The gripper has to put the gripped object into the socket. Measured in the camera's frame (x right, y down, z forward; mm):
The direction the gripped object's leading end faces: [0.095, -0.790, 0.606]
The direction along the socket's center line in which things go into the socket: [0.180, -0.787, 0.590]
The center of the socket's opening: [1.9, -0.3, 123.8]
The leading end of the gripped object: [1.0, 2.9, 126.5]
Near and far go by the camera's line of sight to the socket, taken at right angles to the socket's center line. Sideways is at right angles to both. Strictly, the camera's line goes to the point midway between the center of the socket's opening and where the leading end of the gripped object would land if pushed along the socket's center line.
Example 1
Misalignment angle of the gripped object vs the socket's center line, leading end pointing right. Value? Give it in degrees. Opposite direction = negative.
-5
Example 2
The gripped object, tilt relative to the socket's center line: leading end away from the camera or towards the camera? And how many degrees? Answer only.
1 degree away
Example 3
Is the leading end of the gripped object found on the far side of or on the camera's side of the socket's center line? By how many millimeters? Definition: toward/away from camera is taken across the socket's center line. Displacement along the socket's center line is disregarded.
4.1 mm to the far side
